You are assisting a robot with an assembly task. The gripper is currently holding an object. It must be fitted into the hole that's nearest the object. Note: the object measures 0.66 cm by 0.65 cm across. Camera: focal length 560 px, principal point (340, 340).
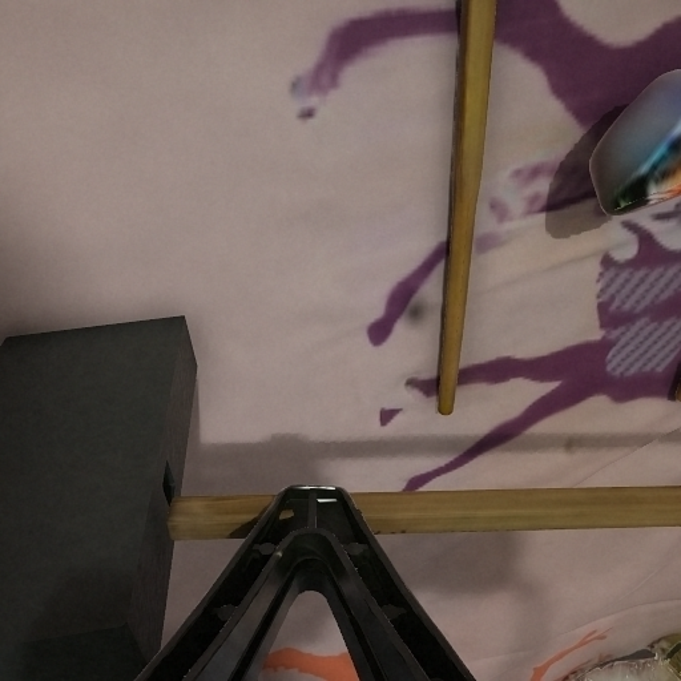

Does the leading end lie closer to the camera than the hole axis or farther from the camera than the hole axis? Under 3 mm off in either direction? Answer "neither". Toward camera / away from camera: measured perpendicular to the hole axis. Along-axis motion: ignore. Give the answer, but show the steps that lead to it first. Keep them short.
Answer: Leading end at (170, 518), hole at (169, 485)
Gap along the axis ≈ 2.2 mm
Pushed straight in, it lands at (159, 520)
Its miss has a component of 12.0 px closer to the camera
Scale that way ≈ 1.23 px/mm
Offset = 12.0 / 1.23 = 9.8 mm
Answer: Closer

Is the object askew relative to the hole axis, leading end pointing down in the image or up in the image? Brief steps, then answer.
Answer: Leading end at (170, 518)
50 mm back along its center line: (414, 512)
If it were straight, that would be at (411, 481)
The difference has a component of 31.5 px down in the image
At about 4.99 px/mm, that's 31.5 / 4.99 = 6.3 mm
Its back end leans asin(6.3 / 50) = 7° that way, so its leading end points up in the image
Answer: Up
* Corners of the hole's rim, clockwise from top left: (166, 458), (175, 484), (171, 513), (162, 486)
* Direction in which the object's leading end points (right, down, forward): [-1.00, 0.00, -0.06]
